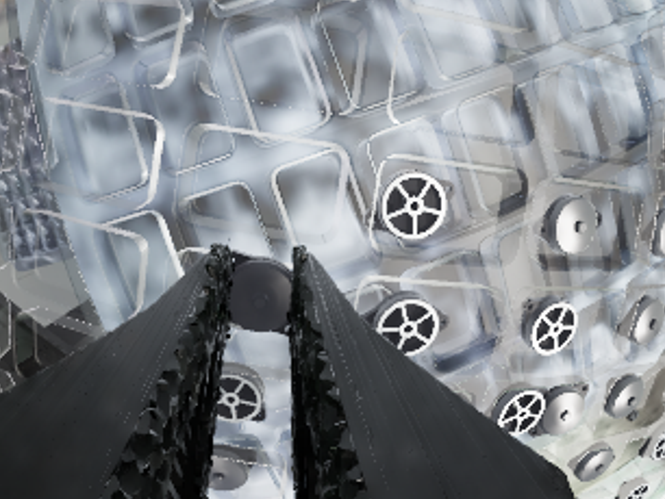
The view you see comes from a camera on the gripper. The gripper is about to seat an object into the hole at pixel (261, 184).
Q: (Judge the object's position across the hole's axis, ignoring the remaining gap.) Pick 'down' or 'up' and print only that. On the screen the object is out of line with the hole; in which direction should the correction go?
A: up
